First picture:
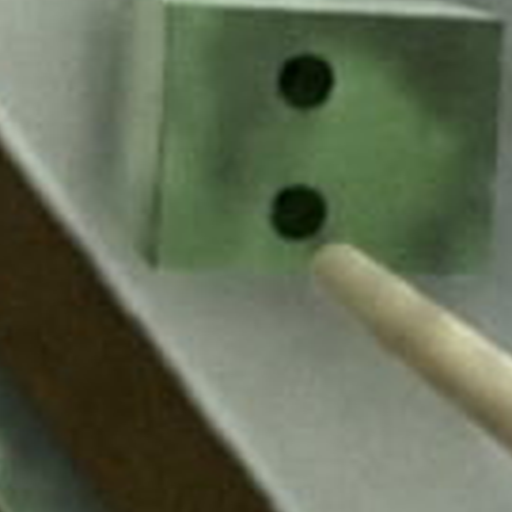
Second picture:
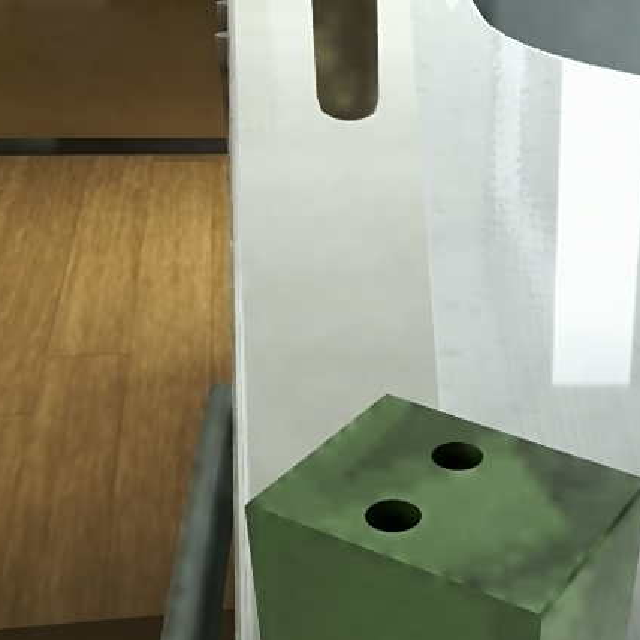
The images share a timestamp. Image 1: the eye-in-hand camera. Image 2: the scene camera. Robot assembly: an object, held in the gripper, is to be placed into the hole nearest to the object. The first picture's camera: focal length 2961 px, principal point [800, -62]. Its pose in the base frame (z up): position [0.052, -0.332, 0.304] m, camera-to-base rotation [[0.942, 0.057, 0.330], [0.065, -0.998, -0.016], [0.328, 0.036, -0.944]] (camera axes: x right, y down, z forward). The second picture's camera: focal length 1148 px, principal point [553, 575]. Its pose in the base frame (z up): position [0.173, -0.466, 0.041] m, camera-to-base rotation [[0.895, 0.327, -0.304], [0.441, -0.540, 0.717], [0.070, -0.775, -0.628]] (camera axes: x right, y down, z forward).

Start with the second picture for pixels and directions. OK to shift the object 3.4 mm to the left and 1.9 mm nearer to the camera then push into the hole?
Not yet. That move goes the wrong way. Move the object 3.4 mm to the right and 1.9 mm nearer to the camera. Then guide it straight in.
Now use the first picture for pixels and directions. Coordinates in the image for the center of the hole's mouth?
[298, 212]
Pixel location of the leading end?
[335, 270]
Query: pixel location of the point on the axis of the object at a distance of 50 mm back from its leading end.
[444, 350]
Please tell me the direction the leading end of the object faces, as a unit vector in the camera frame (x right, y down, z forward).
[-0.34, -0.03, 0.94]
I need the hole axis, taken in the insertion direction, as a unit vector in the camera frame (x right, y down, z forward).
[-0.33, -0.04, 0.94]
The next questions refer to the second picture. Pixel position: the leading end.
[348, 115]
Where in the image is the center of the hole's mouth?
[393, 515]
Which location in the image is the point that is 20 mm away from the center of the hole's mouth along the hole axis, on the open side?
[390, 365]
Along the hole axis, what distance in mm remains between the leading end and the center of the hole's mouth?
45.5 mm
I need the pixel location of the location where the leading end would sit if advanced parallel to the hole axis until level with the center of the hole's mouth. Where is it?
[364, 506]
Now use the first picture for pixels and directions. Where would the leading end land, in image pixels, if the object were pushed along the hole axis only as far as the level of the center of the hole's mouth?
[264, 214]
